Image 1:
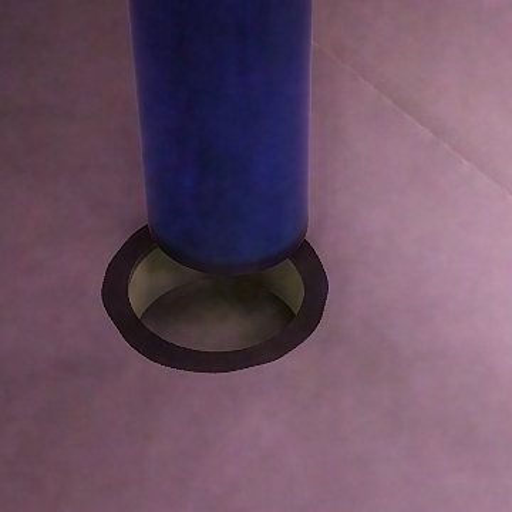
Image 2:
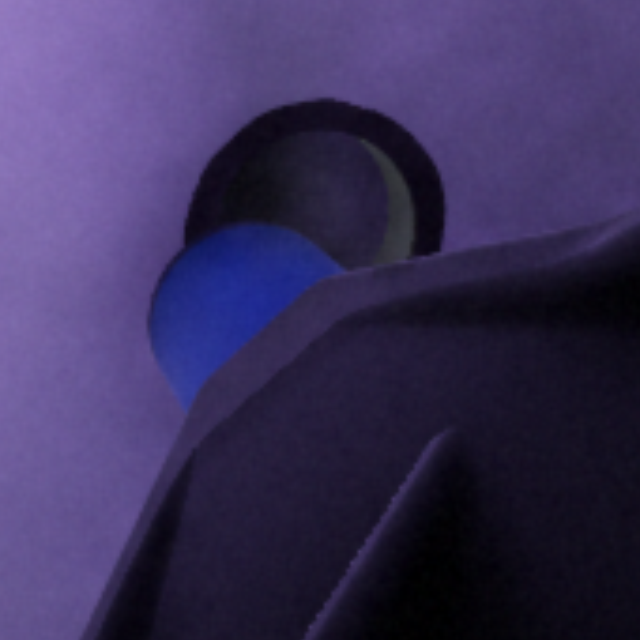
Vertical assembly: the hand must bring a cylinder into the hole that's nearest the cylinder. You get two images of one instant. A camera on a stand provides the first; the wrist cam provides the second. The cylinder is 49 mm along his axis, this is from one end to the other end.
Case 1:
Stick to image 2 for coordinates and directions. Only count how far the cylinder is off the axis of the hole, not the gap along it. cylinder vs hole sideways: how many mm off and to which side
6.1 mm, left

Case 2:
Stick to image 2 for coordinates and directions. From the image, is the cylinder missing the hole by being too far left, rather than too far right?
Yes

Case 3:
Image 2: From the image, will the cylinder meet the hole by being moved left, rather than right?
No

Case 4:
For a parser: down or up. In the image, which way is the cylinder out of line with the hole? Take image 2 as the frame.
down

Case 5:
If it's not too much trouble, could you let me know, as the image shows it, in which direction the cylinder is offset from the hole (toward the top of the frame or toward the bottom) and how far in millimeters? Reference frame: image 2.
Toward the bottom of the frame, 6.4 mm

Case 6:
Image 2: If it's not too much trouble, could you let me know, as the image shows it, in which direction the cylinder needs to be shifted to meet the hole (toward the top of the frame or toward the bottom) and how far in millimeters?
Toward the top of the frame, 6.4 mm
